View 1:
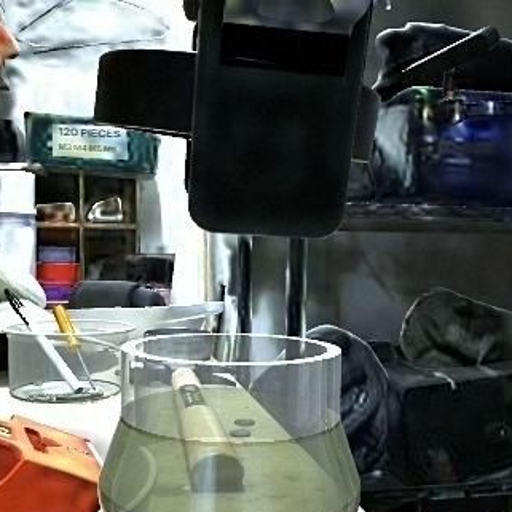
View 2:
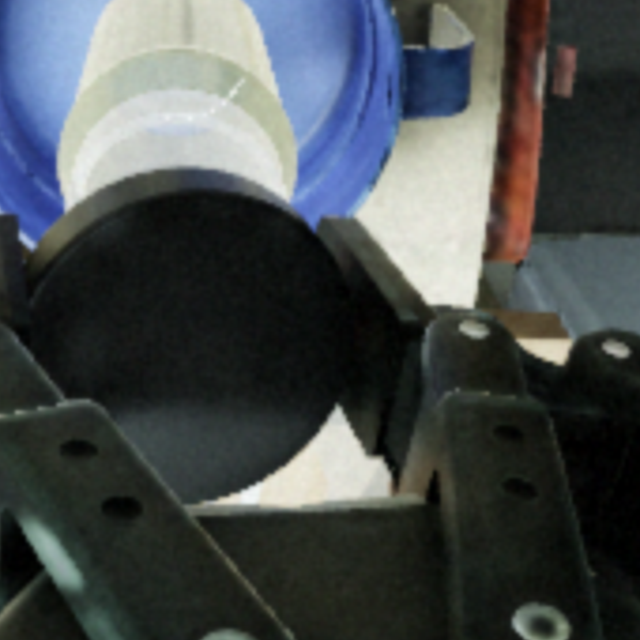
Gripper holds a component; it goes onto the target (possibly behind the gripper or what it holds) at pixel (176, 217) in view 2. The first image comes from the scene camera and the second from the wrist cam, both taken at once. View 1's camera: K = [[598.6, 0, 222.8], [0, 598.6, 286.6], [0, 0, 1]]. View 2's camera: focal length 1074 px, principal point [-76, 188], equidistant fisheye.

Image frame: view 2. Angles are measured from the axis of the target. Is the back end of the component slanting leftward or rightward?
It slants rightward.
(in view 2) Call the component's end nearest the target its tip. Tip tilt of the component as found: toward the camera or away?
As found, the tip is tilted 6° away from the camera.
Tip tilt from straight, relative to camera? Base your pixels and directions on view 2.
6° away from the camera.
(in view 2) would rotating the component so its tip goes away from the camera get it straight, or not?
no
